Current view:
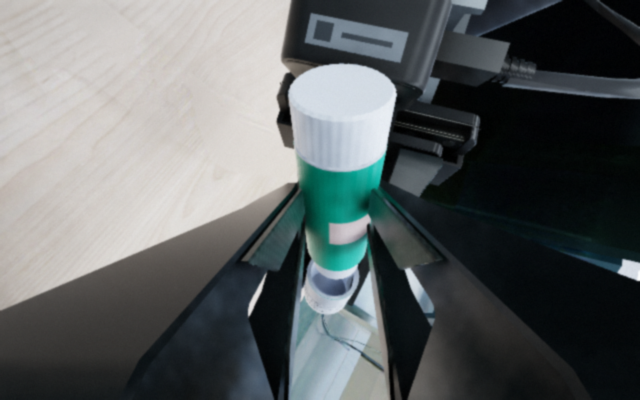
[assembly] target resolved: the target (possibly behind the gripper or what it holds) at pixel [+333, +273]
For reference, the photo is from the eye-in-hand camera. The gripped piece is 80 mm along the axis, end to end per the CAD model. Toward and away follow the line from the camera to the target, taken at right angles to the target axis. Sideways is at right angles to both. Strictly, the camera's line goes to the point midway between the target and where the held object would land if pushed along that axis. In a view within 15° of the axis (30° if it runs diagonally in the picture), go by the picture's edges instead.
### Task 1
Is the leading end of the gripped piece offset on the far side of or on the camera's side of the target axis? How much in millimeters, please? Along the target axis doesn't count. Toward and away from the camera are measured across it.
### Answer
Far side, 3 mm

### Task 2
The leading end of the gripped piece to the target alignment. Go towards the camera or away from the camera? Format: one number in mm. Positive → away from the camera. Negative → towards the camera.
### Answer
-3

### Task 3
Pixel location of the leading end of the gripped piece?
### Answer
x=336, y=257

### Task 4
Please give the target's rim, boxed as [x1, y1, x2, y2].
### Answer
[310, 251, 355, 296]

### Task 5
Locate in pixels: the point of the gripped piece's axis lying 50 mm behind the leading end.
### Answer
x=338, y=180

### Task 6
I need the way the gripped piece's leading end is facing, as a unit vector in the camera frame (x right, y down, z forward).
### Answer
[0.03, 0.63, 0.78]

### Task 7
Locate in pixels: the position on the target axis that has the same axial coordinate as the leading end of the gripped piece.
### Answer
x=336, y=264

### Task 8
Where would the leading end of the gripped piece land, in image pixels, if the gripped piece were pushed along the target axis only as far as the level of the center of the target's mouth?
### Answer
x=332, y=266

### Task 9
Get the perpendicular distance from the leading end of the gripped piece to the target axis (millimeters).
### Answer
3 mm
